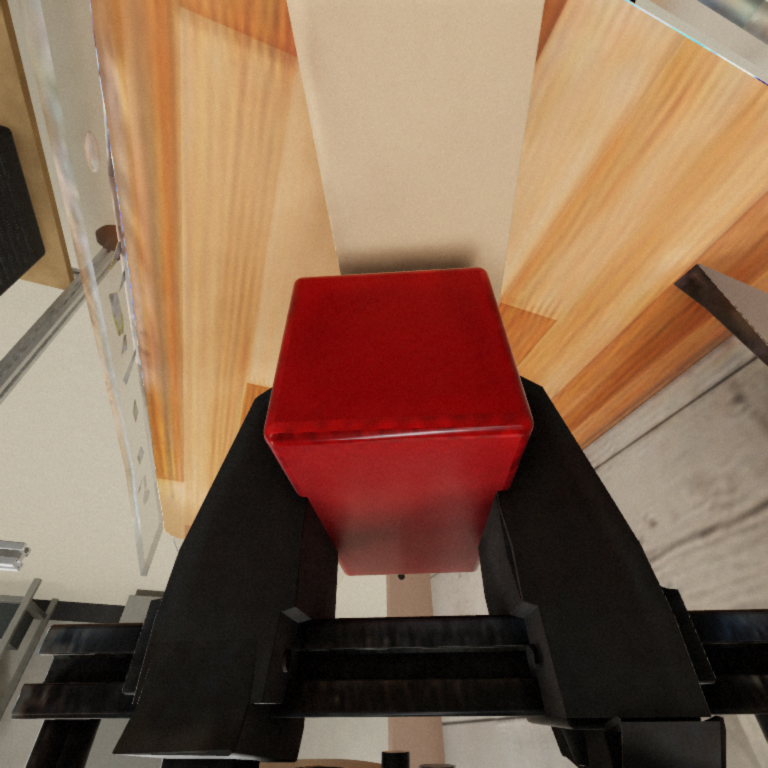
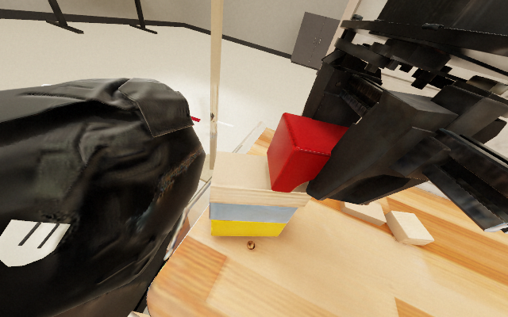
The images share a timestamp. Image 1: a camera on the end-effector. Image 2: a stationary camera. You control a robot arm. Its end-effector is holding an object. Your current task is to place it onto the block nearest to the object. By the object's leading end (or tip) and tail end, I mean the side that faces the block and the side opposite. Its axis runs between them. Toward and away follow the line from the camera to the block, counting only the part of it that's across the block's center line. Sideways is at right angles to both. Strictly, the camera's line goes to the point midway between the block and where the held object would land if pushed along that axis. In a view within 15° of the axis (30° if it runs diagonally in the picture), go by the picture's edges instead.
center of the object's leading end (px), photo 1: [398, 389]
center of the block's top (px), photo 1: [421, 237]
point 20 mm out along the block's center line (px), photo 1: [432, 314]
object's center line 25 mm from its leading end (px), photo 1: [403, 502]
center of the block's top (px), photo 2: [262, 170]
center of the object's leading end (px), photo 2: [315, 177]
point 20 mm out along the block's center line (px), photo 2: [271, 146]
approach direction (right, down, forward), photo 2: [-0.19, 0.72, 0.66]
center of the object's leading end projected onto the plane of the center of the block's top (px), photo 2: [311, 182]
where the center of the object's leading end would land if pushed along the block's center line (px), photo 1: [398, 372]
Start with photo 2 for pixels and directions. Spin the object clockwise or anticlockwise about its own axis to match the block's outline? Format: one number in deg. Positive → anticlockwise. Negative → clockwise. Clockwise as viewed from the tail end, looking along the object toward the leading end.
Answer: 0.6
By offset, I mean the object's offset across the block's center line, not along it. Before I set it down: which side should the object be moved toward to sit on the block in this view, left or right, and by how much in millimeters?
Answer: Left, 29.6 millimeters
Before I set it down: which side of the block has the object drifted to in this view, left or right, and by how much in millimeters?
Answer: Right, 29.6 millimeters
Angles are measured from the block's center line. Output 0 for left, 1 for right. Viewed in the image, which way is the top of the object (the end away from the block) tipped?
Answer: 1
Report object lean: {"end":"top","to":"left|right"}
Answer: {"end":"top","to":"right"}
